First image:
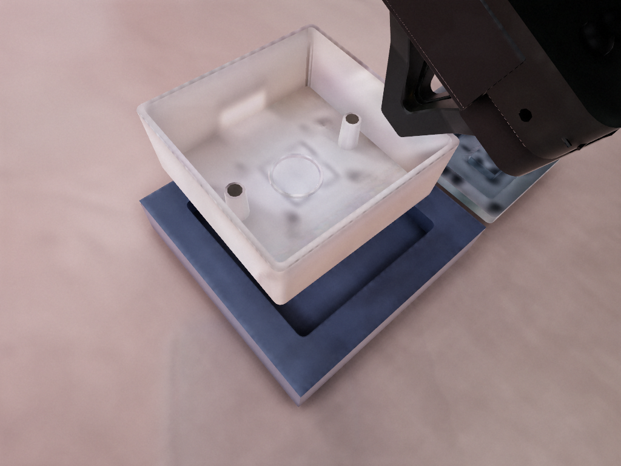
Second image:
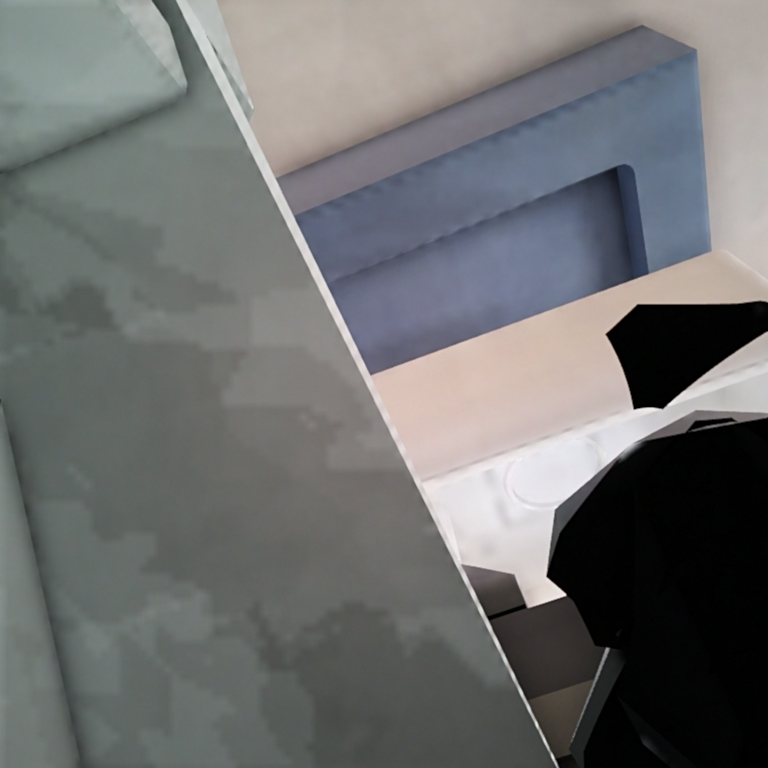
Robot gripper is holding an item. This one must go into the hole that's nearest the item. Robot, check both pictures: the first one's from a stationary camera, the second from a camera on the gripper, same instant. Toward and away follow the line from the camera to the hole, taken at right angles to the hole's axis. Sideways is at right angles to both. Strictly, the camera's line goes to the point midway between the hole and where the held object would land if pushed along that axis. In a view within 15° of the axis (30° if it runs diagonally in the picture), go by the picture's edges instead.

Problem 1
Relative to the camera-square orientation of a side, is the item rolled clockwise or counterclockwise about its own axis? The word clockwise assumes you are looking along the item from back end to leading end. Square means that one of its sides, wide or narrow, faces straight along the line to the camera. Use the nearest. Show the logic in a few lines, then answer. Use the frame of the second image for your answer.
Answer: Across its leading end, its midline runs from (378, 525) to (732, 403)
Square to the camera, that would run from (387, 540) to (730, 384)
So it's rolled about 8° clockwise
Answer: Clockwise

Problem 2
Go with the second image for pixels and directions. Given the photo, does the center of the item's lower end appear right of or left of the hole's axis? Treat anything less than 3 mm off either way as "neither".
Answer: Right

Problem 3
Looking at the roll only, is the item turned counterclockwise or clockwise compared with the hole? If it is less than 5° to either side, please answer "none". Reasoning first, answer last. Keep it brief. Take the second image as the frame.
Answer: Across its leading end, its midline runs from (378, 525) to (732, 403)
Matched to the hole, that would run from (379, 528) to (732, 399)
So it's rolled about 2° clockwise
Answer: none

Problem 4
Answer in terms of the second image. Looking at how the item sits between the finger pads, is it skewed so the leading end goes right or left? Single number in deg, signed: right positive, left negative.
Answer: 0

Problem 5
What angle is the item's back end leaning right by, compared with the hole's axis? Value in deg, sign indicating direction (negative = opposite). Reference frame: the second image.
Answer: 0

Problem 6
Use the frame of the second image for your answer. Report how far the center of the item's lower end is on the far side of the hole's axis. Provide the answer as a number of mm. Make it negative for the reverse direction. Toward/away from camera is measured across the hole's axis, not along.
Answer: 6.3
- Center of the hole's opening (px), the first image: (311, 214)
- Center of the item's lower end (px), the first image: (296, 178)
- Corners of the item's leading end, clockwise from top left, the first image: (159, 164), (308, 83), (432, 192), (279, 309)
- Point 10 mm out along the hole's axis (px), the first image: (312, 203)
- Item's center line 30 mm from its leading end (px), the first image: (298, 129)
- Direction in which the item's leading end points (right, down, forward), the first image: [-0.05, 0.50, 0.87]
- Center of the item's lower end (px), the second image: (551, 465)
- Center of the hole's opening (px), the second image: (488, 383)
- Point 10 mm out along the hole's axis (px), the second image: (499, 407)
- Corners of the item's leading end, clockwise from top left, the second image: (309, 395), (728, 242), (735, 519), (428, 621)
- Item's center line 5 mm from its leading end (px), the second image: (559, 481)
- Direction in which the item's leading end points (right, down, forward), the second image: [-0.15, -0.59, 0.79]
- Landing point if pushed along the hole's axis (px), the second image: (516, 391)
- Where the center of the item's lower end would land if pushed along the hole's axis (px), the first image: (294, 213)

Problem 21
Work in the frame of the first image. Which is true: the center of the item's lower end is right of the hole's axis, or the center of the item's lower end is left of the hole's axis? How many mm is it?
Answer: Left, 8.3 mm

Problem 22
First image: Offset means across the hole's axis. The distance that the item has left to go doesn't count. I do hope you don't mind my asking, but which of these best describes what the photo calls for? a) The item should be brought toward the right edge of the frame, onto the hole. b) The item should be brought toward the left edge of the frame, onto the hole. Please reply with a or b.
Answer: a

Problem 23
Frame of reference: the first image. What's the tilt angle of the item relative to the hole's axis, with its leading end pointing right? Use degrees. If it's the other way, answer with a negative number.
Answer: 0
